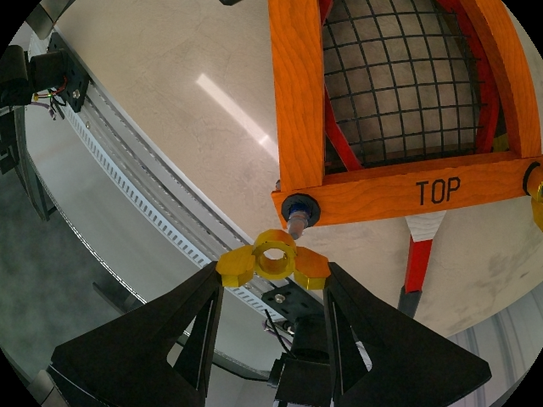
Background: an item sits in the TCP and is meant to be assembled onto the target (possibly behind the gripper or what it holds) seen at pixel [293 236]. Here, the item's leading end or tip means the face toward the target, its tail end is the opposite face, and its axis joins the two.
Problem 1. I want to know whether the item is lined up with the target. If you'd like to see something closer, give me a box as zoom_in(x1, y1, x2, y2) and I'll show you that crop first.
zoom_in(220, 200, 320, 300)
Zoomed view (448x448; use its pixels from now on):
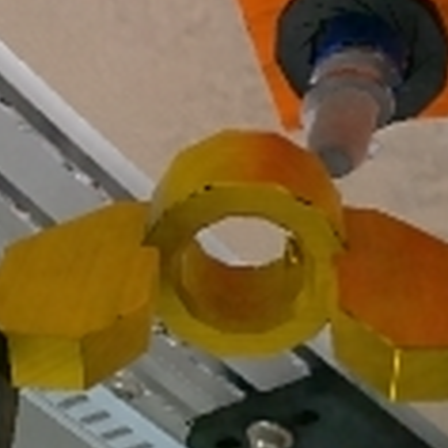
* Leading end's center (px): (246, 213)
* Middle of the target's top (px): (332, 164)
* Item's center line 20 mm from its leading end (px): (242, 308)
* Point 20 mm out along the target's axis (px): (297, 280)
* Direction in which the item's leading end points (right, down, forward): [0.04, -0.28, 0.96]
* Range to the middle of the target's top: 11.9 cm
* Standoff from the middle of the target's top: 11 mm
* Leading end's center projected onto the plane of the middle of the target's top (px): (267, 157)
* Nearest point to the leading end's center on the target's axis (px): (315, 221)
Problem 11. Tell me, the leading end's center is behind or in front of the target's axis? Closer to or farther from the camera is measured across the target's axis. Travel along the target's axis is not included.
Behind
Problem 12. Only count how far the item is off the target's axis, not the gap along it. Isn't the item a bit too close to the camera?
No
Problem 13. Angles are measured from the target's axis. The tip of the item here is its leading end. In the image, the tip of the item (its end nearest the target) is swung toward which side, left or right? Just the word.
left
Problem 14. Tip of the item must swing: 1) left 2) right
2
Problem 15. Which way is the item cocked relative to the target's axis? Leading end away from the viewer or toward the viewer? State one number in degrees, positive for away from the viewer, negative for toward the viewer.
18
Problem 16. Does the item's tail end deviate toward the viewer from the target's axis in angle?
Yes
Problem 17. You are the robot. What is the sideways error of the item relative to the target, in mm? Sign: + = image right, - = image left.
-8 mm
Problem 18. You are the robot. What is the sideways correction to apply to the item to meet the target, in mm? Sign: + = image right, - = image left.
+8 mm
